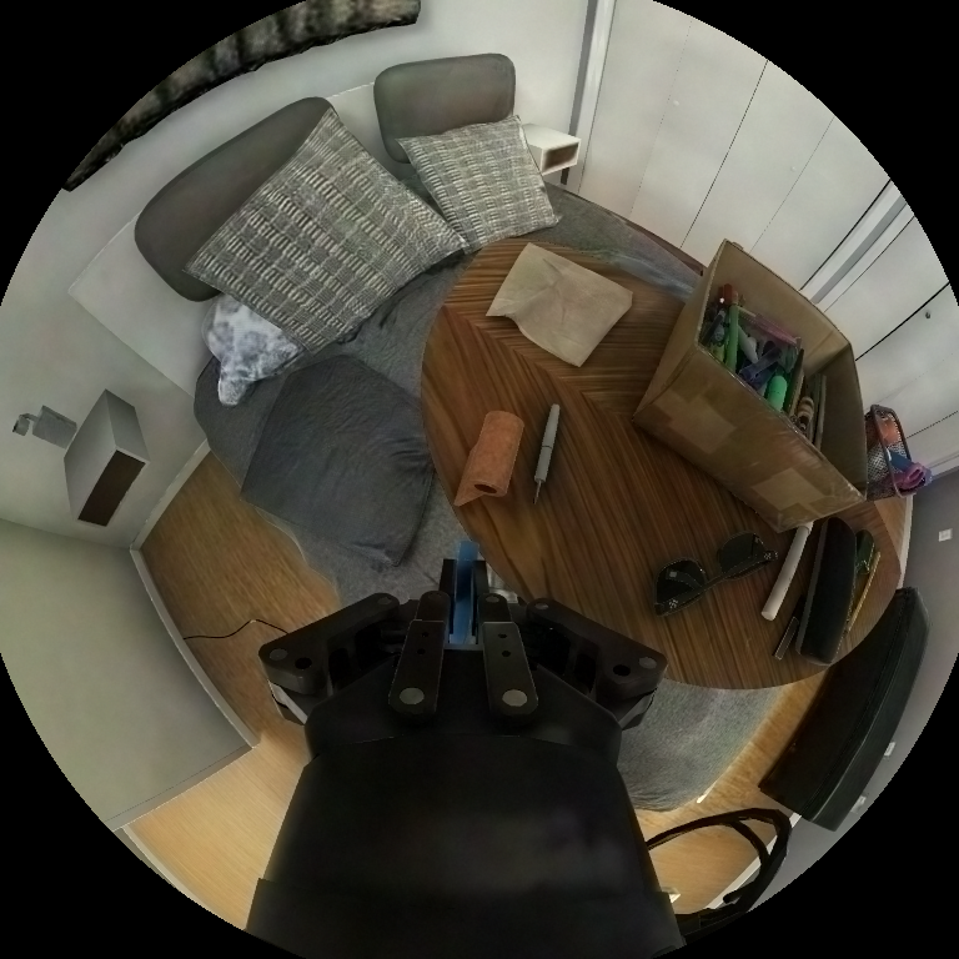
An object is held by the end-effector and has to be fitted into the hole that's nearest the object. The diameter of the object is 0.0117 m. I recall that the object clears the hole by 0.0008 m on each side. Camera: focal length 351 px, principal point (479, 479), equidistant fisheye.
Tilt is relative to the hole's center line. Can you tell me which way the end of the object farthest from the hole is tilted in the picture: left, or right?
Right
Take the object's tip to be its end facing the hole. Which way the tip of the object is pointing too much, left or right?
It points too much to the left.
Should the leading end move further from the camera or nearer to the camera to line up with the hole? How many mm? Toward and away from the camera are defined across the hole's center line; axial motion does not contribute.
Hard to tell from this view: probably between 9.0 mm nearer and 2.0 mm further. A closer look or another angle would help.
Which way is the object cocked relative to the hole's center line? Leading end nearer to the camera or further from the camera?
further
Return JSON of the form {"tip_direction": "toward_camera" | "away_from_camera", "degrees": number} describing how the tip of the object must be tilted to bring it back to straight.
{"tip_direction": "toward_camera", "degrees": 5}
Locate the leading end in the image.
(469, 543)
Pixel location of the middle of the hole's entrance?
(485, 488)
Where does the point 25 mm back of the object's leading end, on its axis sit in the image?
(464, 588)
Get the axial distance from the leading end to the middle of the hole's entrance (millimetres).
31.9 mm
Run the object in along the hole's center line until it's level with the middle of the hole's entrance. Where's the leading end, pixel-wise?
(485, 488)
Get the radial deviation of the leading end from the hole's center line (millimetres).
0.1 mm
